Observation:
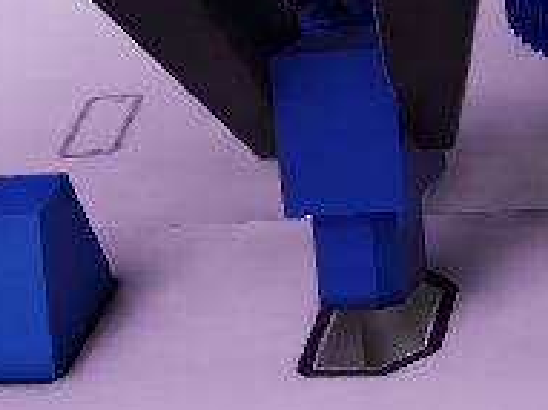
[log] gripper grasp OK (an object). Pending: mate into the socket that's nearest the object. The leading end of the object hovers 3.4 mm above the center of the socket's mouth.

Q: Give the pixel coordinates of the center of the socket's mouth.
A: (381, 319)
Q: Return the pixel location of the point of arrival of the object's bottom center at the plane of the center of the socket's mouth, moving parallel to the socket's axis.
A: (382, 318)
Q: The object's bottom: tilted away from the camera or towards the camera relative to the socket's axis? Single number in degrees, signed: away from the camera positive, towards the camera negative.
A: -14.8
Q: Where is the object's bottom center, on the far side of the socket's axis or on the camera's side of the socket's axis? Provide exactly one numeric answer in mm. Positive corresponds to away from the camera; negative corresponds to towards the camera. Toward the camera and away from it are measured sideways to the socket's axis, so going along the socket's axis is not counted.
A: 0
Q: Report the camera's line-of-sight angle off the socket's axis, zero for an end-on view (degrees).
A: 61.3
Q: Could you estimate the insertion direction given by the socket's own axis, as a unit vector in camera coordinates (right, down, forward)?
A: [0.17, 0.89, 0.42]
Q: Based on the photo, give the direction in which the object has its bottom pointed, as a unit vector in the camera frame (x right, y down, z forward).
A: [0.11, 0.98, 0.18]
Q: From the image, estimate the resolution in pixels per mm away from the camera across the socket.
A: 4.7
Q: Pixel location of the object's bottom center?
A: (377, 289)
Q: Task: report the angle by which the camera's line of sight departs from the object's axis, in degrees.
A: 76.9
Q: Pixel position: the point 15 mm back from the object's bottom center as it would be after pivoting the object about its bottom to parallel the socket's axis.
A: (357, 157)
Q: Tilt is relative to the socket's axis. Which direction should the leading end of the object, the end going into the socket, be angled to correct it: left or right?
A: right
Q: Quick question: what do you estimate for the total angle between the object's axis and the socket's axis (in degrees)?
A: 15.1
